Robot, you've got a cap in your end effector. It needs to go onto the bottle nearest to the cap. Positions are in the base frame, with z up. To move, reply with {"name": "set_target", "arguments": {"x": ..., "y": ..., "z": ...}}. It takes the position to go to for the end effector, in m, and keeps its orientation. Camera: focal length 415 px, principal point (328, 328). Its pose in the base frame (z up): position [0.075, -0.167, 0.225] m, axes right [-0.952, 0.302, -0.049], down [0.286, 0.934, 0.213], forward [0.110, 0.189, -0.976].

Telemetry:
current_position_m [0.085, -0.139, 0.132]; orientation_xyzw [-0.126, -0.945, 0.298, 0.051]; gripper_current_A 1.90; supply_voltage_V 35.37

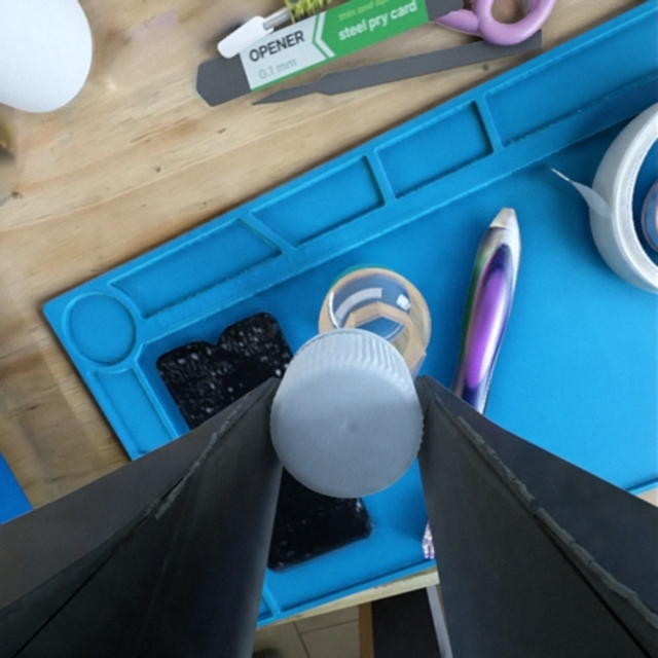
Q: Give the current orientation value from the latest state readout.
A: [-0.126, -0.945, 0.298, 0.051]

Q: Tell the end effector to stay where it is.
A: {"name": "set_target", "arguments": {"x": 0.085, "y": -0.139, "z": 0.132}}

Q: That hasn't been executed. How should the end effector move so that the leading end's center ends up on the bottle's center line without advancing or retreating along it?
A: {"name": "set_target", "arguments": {"x": 0.074, "y": -0.138, "z": 0.132}}
